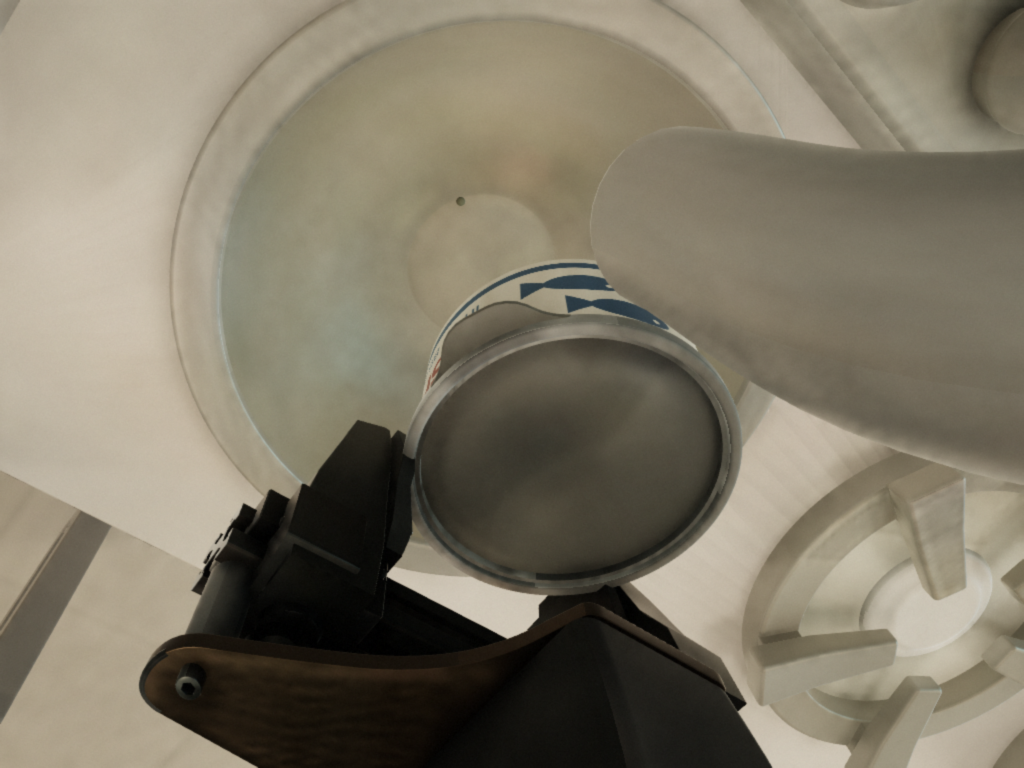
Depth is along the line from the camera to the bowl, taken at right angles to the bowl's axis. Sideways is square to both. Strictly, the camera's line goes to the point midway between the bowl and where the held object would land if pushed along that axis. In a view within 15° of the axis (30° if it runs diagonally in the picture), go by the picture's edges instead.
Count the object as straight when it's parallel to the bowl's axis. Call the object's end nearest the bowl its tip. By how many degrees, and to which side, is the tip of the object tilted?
10° to the right

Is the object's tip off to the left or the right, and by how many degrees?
The right, 10°

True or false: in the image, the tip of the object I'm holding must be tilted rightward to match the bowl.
False

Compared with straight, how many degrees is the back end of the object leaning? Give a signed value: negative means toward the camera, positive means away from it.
+2°

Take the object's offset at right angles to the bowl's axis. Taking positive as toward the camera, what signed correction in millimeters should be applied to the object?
+6.8 mm

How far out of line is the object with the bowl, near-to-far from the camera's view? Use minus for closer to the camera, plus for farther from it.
+6.8 mm

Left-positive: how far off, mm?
-5.2 mm
